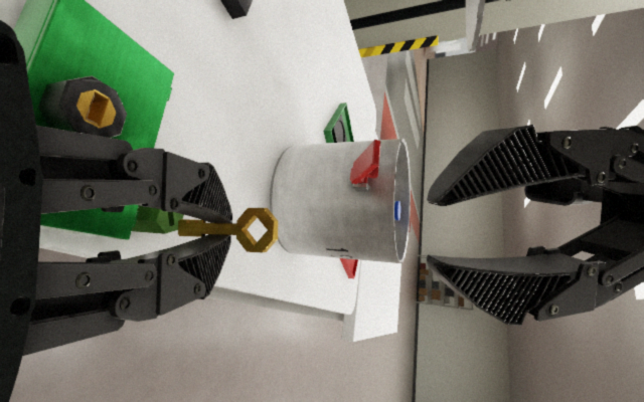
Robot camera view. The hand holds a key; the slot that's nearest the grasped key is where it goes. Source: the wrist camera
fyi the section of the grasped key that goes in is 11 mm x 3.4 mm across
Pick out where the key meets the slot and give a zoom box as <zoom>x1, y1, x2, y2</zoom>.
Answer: <zoom>130, 150, 240, 260</zoom>
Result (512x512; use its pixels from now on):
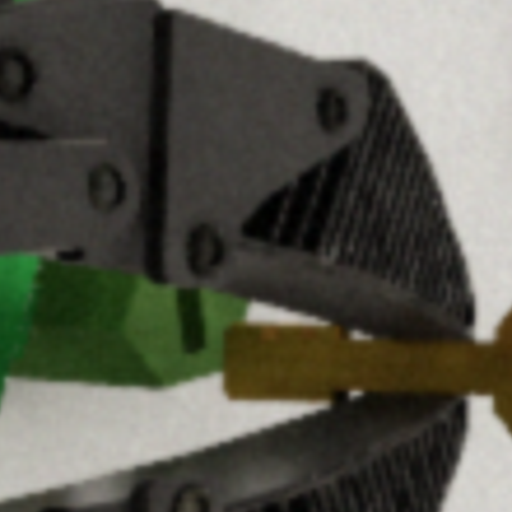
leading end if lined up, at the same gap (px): (214, 313)
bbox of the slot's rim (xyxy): [173, 269, 207, 355]
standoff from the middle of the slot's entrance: 4.5 mm
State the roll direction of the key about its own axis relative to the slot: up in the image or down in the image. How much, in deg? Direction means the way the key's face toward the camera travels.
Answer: up, 13 degrees
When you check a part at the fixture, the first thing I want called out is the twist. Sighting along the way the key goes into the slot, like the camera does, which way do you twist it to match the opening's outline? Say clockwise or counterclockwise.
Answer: counterclockwise
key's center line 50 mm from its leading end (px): (510, 368)
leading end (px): (226, 360)
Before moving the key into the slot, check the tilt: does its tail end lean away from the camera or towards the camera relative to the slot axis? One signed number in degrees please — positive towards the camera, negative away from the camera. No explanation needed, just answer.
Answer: +1
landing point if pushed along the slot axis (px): (202, 358)
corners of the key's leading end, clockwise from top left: (220, 325), (234, 325), (232, 395), (217, 396)
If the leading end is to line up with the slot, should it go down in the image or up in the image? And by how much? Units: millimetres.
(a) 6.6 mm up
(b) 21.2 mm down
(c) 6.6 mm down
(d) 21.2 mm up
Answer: a
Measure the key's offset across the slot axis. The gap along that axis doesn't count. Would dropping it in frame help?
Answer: No
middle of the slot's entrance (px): (190, 312)
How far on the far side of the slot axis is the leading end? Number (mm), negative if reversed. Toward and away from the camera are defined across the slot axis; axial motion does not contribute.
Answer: +2.9
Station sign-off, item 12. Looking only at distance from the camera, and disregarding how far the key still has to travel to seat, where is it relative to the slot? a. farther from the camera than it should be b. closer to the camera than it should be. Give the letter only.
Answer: a
